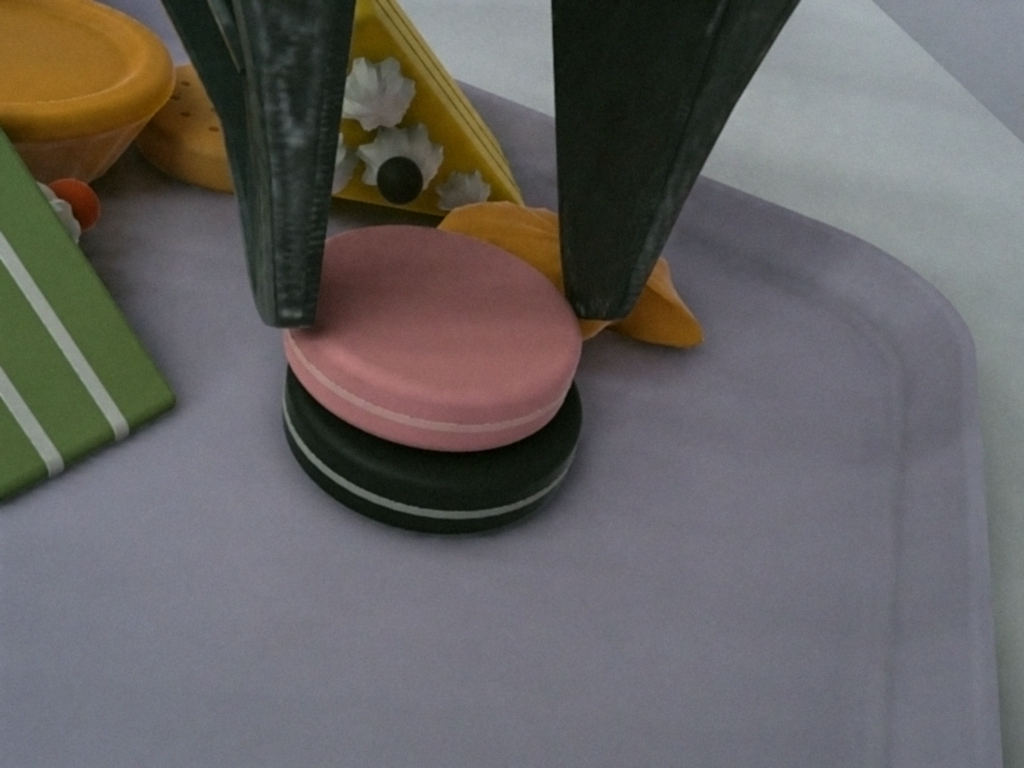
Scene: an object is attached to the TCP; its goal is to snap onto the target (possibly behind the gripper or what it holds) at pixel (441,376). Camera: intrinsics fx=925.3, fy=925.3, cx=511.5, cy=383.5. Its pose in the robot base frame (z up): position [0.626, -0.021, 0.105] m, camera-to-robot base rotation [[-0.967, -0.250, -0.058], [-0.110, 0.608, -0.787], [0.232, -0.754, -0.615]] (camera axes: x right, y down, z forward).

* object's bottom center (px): (427, 356)
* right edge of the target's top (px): (585, 410)
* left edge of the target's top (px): (293, 341)
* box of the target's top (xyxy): [289, 289, 584, 484]
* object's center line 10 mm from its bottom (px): (440, 304)
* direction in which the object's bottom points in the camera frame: [-0.25, 0.76, 0.60]
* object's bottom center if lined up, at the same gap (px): (443, 366)
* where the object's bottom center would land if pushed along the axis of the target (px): (425, 366)
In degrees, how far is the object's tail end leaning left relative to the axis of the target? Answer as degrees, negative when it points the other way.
-1
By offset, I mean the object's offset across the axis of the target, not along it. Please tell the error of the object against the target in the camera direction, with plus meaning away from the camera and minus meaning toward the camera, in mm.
+2 mm
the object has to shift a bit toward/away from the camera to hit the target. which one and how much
toward, 2 mm
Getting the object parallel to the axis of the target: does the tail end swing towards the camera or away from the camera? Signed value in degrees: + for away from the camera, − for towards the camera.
-1
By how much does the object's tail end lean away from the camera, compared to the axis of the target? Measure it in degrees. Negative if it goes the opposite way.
1
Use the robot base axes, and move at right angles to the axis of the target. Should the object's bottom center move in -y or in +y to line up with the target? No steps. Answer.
+y
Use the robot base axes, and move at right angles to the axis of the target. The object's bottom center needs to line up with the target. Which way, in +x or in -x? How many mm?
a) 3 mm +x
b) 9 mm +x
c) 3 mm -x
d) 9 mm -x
c
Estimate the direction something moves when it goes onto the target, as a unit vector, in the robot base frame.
[0.00, 0.00, -1.00]
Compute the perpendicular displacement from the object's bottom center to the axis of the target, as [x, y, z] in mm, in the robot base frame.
[-2.8, 1.5, 0.0]
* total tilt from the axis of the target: 1 degree
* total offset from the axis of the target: 3 mm
